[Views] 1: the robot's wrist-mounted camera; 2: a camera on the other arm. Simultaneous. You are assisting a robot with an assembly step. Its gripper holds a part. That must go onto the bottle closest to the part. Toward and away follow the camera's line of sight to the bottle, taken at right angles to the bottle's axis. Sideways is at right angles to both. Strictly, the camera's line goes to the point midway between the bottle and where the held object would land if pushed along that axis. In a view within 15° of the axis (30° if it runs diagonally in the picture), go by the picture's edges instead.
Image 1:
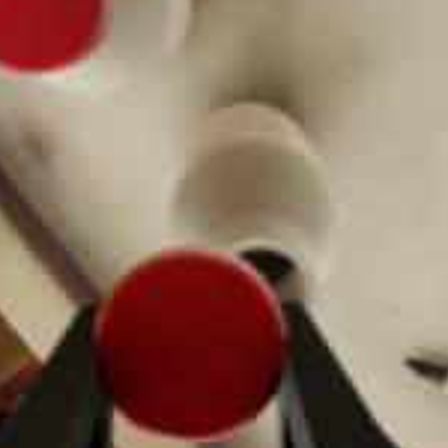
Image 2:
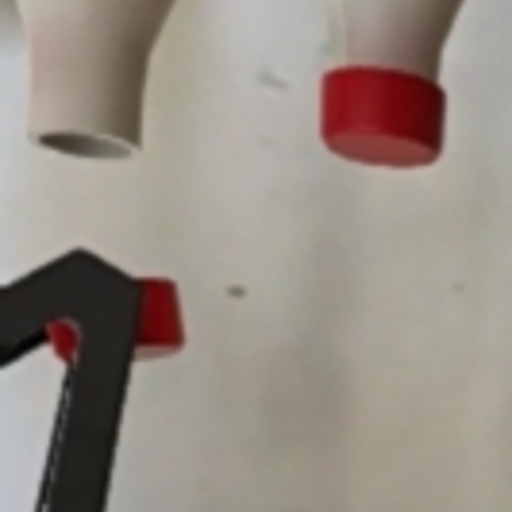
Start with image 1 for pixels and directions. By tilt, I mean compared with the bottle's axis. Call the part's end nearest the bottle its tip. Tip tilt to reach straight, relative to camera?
13° toward the camera.
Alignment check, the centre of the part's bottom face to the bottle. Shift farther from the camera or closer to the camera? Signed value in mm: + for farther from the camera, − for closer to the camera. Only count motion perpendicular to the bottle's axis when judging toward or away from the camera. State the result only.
4.9
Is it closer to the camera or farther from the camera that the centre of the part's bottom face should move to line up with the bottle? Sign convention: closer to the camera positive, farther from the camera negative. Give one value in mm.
-4.9
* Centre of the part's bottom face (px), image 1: (192, 334)
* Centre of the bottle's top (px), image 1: (259, 295)
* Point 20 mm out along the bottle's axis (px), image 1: (262, 335)
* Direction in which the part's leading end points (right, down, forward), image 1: [0.05, 0.01, 1.00]
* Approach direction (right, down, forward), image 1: [0.08, -0.21, 0.97]
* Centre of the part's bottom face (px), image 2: (109, 288)
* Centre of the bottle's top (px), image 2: (84, 146)
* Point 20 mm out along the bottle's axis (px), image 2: (79, 236)
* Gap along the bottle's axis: 33.1 mm
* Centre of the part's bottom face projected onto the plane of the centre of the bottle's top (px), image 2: (118, 137)
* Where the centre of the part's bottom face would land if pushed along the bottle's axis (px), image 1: (201, 267)
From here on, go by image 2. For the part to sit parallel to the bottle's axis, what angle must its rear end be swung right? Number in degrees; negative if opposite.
-12
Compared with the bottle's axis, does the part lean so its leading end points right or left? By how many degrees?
Left, 12°
